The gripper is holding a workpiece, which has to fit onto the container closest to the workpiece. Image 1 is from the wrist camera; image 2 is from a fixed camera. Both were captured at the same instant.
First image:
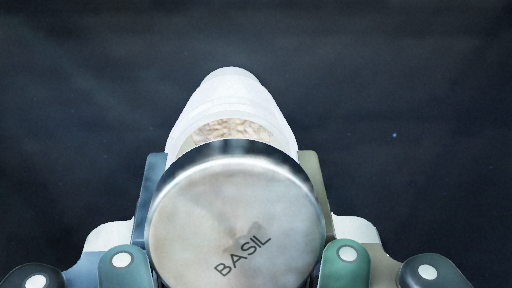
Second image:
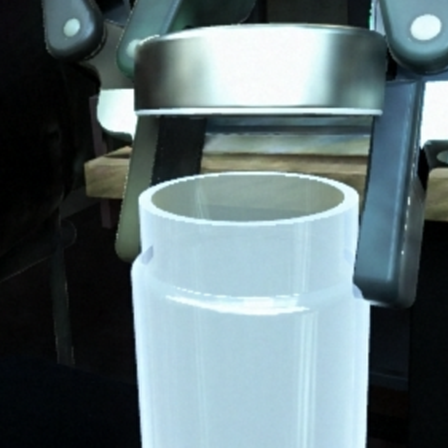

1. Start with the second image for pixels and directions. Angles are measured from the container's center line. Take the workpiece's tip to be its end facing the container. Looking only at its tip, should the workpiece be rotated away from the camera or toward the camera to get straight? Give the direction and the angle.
Away from the camera, 9°
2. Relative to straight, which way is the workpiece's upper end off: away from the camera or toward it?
Its upper end is off away from the camera.
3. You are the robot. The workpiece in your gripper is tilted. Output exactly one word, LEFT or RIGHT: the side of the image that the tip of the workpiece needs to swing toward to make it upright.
RIGHT
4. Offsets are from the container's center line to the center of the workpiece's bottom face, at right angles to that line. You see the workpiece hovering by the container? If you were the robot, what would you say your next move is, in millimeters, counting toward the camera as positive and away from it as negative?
+6 mm
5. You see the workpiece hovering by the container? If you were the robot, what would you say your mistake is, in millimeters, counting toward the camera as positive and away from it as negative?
-6 mm
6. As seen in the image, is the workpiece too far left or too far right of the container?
Too far right
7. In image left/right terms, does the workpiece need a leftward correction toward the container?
Yes
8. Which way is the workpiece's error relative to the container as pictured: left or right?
Right
